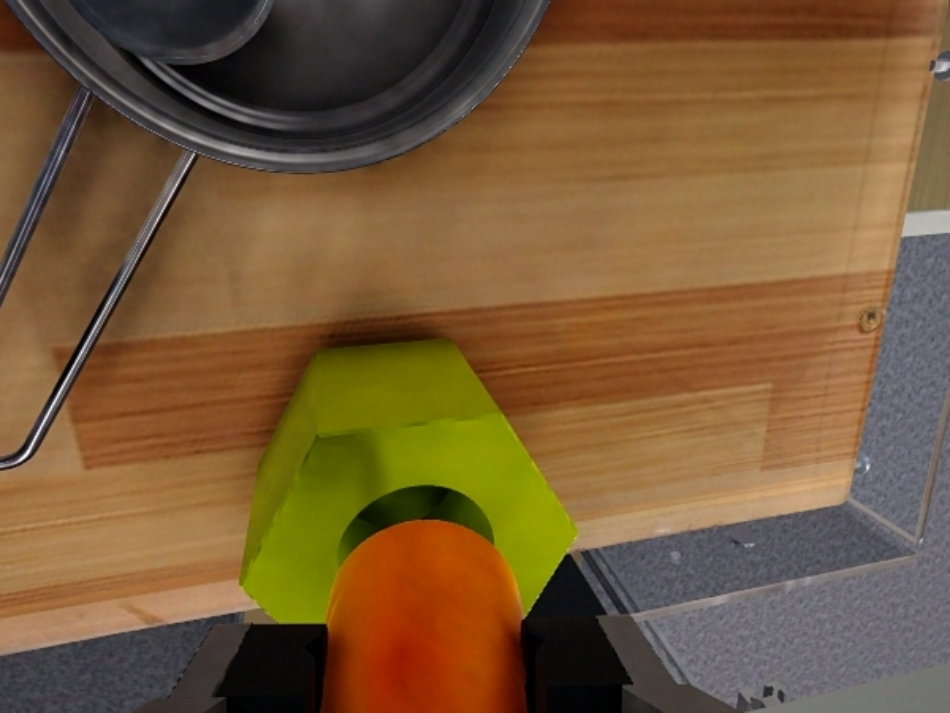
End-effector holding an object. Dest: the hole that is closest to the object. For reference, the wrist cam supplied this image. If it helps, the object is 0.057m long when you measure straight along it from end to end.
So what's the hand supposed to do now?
Swing the object's rear end 8 degrees right and 8 degrees away from the camera, pivoting on its leading end. Shift the object 0.6 mm right and 5.6 mm away from the camera. Then push it straight in.
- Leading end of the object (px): (426, 608)
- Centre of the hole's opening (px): (418, 559)
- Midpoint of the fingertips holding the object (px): (425, 663)
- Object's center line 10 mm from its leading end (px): (427, 652)
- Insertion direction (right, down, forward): [-0.20, -0.30, 0.93]
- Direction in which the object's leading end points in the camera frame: [-0.04, -0.20, 0.98]
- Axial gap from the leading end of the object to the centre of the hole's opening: 18.8 mm
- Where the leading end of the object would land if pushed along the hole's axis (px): (409, 536)
